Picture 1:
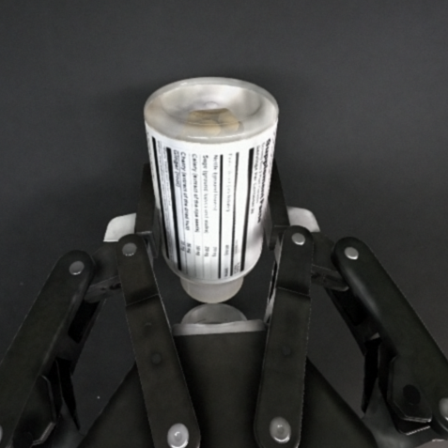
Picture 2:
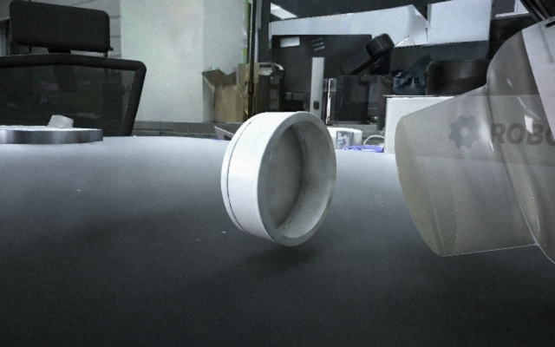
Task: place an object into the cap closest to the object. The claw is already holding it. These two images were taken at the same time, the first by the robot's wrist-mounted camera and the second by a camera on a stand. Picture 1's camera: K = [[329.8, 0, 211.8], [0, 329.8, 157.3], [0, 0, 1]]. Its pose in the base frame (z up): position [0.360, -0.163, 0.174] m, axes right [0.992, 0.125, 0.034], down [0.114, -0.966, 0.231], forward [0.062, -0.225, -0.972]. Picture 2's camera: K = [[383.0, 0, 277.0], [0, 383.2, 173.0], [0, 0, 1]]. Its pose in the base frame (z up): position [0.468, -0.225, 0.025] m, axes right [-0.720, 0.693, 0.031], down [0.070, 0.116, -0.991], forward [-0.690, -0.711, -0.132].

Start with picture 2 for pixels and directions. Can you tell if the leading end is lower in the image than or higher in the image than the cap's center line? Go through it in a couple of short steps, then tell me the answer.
Leading end at (428, 183), cap at (302, 179)
Gap along the axis ≈ 35.9 mm
Pushed straight in, it lands at (306, 168)
Its miss has a component of 11.2 px toward the top of the picture
Scale that way ≈ 3.34 px/mm
Offset = 11.2 / 3.34 = 3.4 mm
Answer: Higher
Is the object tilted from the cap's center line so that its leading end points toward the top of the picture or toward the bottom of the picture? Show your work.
Leading end at (428, 183)
20 mm back along its center line: (521, 159)
If it were straight, that would be at (525, 194)
The difference has a component of 34.1 px toward the top of the picture
At about 4.76 px/mm, that's 34.1 / 4.76 = 7.2 mm
Its back end leans asin(7.2 / 20) = 21° that way, so its leading end points toward the bottom of the picture
Answer: Down
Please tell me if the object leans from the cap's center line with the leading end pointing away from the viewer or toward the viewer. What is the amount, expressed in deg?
Away, 3 degrees
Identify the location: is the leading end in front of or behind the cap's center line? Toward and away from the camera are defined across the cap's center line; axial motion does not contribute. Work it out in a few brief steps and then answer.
Picture 2: leading end at (428, 183), cap at (302, 179)
Picture 1: leading end at (211, 273), cap at (214, 325)
Let g be the gap along the axis, d the offset away from picture 2's camera, and s the offset downward in picture 2
s ≈ -3.4 mm
In picture 2 it looks 30.3 mm out along the axis: 0.83 g + 0.56 d + 0.01 s = 30.3
In picture 1 it looks -1.6 mm across the axis (right is positive): -0.99 d + 0.12 s = -1.6
Solving: g = 35.7 mm, d = 1.2 mm
Answer: Behind
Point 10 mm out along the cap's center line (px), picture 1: (214, 310)
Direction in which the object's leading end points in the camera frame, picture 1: [0.00, 0.82, 0.57]
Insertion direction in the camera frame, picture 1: [0.00, 0.97, 0.23]
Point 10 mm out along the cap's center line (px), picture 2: (331, 183)
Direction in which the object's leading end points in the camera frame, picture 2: [-0.74, 0.26, 0.61]
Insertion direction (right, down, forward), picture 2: [-0.78, -0.10, 0.62]
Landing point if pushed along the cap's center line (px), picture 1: (212, 329)
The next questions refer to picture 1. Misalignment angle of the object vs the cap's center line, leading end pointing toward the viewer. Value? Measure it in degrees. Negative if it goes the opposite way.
-21
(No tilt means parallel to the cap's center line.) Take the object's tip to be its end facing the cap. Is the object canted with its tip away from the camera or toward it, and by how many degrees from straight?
Tip away from the camera, 21°
